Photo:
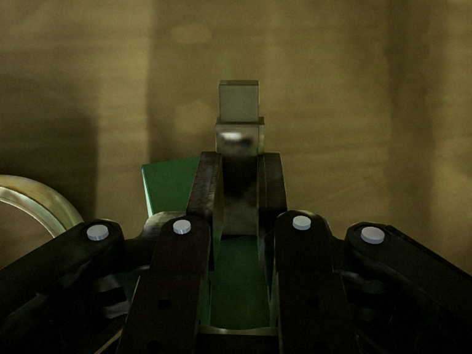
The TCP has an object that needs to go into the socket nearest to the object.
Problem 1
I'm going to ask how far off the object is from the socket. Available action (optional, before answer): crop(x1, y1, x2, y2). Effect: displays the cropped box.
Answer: crop(120, 90, 320, 290)
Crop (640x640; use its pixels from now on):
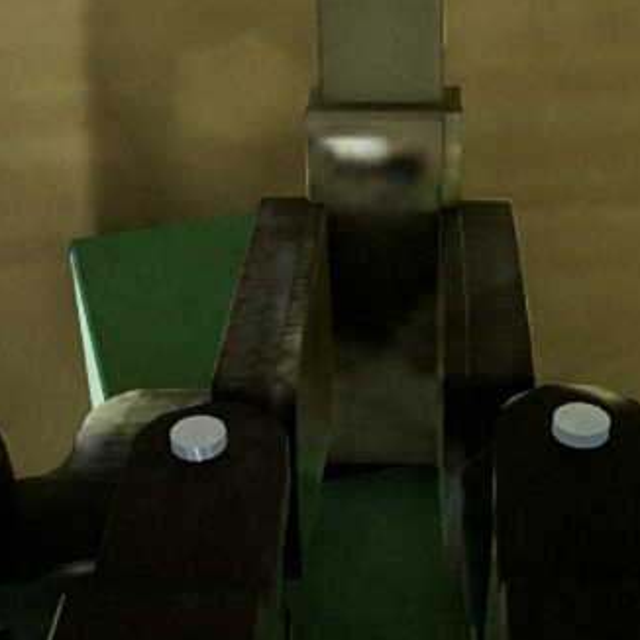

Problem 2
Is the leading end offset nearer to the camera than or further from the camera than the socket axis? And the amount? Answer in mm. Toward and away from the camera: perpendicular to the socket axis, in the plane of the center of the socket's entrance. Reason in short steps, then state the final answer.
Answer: Leading end at (386, 448), socket at (371, 449)
Gap along the axis ≈ 0.5 mm
Pushed straight in, it lands at (386, 451)
Its miss has a component of 2.7 px nearer to the camera
Scale that way ≈ 5.37 px/mm
Offset = 2.7 / 5.37 = 0.5 mm
So: 0.5 mm nearer

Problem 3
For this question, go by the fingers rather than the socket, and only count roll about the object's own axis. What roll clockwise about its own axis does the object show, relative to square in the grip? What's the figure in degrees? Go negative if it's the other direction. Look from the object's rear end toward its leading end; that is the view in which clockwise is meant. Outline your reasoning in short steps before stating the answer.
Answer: Across its leading end, its midline runs from (320, 447) to (453, 449)
Square in the fingers, that would run from (319, 448) to (453, 448)
So it's rolled about 1° clockwise
So: +1

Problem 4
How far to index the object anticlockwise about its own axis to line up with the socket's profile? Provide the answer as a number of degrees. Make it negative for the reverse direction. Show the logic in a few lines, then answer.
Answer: Across its leading end, its midline runs from (320, 447) to (453, 449)
Matched to the socket, that would run from (322, 461) to (449, 435)
So it's rolled about 19° clockwise
So: +19

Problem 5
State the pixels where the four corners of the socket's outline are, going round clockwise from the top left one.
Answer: (292, 441), (427, 415), (451, 457), (310, 485)

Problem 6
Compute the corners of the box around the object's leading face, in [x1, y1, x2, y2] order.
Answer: [317, 429, 454, 469]

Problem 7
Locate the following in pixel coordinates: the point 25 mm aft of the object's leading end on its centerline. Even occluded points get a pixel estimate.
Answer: (384, 261)

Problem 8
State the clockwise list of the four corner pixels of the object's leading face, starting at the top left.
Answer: (322, 429), (453, 430), (454, 469), (317, 467)
